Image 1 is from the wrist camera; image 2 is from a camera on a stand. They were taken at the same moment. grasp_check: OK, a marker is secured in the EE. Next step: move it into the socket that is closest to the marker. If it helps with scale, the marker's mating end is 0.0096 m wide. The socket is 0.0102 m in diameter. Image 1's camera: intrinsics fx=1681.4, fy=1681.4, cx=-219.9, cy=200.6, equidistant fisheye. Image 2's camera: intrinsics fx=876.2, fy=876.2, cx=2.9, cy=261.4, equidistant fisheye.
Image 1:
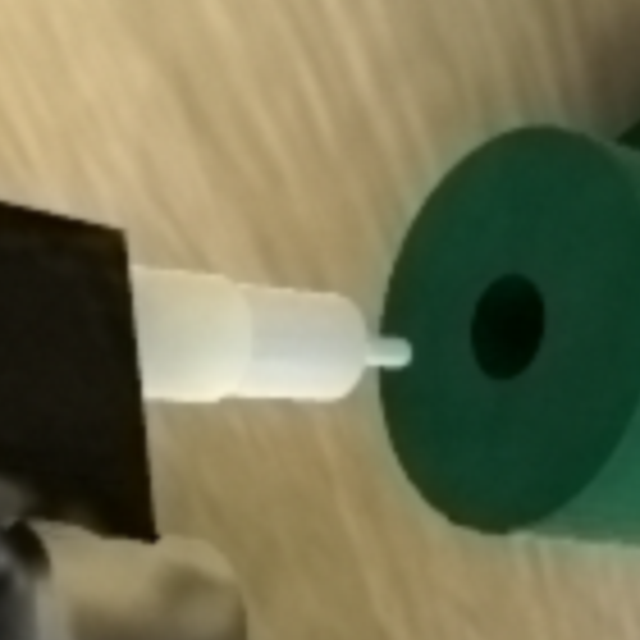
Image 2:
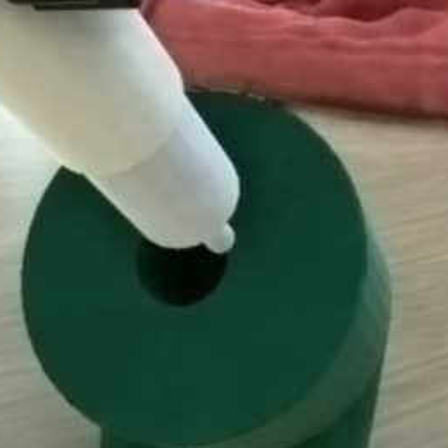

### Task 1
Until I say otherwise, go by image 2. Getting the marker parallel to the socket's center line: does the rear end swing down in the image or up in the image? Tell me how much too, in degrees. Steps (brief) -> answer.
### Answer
Leading end at (224, 244)
30 mm back along its center line: (80, 70)
If it were straight, that would be at (87, 121)
The difference has a component of 54.6 px up in the image
At about 13.31 px/mm, that's 54.6 / 13.31 = 4.1 mm
Its rear end leans asin(4.1 / 30) = 8° that way, so its leading end points down in the image
=> Down, 8°
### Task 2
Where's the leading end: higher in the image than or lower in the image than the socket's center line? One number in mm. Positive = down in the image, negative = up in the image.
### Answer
1.5
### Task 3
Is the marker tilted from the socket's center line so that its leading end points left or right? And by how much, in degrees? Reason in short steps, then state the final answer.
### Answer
Leading end at (224, 244)
30 mm back along its center line: (80, 70)
If it were straight, that would be at (87, 121)
The difference has a component of 6.5 px left
At about 13.96 px/mm, that's 6.5 / 13.96 = 0.5 mm
Its rear end leans asin(0.5 / 30) = 1° that way, so its leading end points right
=> Right, 1°
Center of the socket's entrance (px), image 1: (507, 326)
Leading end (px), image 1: (407, 353)
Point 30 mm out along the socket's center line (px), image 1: (261, 274)
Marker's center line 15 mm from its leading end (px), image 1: (295, 344)
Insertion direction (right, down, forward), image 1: [0.93, 0.19, 0.32]
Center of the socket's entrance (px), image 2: (180, 258)
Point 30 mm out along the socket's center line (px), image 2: (45, 158)
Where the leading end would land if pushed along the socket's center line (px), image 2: (244, 262)
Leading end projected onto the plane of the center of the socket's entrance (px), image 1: (460, 363)
